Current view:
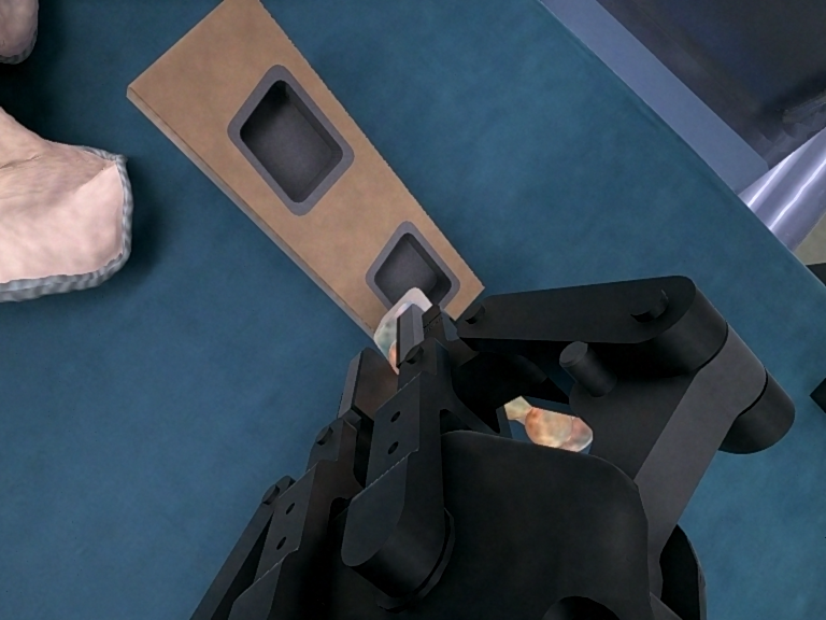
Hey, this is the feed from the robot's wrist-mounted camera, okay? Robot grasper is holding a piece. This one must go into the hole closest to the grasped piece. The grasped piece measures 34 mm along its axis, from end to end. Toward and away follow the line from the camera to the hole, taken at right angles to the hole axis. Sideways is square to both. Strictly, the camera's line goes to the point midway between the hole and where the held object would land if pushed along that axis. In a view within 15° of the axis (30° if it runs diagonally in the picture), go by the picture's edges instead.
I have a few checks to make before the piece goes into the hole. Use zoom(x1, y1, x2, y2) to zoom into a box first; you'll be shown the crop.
zoom(230, 180, 490, 440)
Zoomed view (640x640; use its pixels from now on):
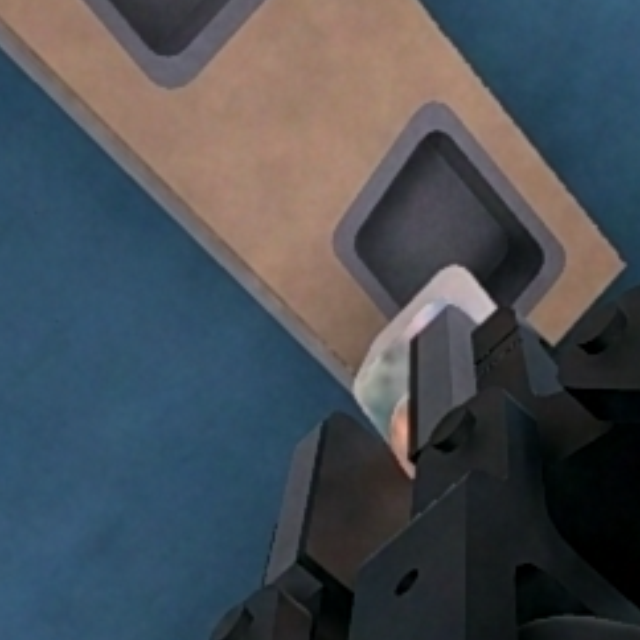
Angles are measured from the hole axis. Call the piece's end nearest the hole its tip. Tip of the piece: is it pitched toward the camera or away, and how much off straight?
Away, 28°
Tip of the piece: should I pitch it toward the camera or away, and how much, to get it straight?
Toward, 28°
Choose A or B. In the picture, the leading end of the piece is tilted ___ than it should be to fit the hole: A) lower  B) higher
B
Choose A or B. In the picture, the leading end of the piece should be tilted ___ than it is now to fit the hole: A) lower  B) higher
A
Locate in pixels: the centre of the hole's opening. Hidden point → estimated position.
(446, 251)
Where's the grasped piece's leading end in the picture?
(462, 371)
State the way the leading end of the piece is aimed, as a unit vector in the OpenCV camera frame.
[0.09, -0.28, 0.95]
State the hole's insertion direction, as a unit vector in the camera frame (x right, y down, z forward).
[-0.46, -0.24, 0.85]
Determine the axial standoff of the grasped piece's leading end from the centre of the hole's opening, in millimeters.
10.9 mm
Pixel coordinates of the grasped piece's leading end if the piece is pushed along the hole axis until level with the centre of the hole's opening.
(429, 352)
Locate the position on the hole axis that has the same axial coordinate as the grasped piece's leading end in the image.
(480, 265)
